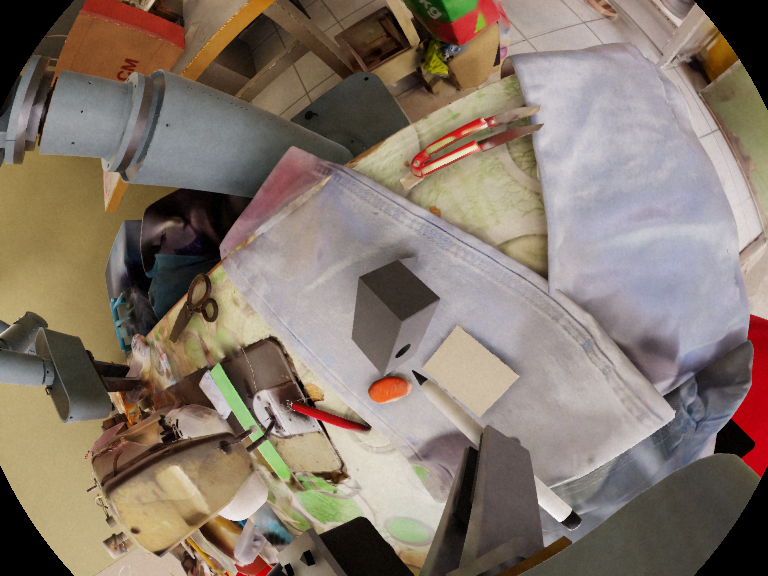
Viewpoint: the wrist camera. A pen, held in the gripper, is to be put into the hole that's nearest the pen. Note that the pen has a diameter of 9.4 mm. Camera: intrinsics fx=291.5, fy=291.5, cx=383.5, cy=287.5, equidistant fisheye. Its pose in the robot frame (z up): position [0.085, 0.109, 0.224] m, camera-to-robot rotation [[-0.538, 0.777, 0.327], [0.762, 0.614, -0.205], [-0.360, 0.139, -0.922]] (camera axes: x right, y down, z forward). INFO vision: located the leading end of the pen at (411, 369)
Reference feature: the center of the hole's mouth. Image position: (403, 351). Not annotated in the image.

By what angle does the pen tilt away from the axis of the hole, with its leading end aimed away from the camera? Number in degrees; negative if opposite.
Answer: 8
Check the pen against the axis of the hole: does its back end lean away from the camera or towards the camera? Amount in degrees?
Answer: Towards, 8°
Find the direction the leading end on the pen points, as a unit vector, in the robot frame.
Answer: [0.10, -0.91, -0.39]
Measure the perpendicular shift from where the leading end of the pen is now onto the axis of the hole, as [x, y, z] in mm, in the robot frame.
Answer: [-3.3, 0.6, -2.1]
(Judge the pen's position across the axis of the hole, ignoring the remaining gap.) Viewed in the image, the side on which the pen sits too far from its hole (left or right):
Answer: Left
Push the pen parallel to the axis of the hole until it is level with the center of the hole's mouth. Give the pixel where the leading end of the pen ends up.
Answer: (398, 355)
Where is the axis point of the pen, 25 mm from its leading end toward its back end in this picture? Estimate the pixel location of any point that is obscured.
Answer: (440, 398)
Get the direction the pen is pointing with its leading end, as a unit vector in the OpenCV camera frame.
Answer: [-0.61, -0.54, 0.58]
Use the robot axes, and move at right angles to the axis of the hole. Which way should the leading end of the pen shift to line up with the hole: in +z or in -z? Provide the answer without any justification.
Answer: -z
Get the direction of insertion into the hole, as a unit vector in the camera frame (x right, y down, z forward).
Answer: [-0.63, -0.63, 0.46]
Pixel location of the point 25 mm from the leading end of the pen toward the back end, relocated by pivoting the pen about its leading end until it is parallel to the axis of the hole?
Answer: (439, 400)
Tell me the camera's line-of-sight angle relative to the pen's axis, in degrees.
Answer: 70°
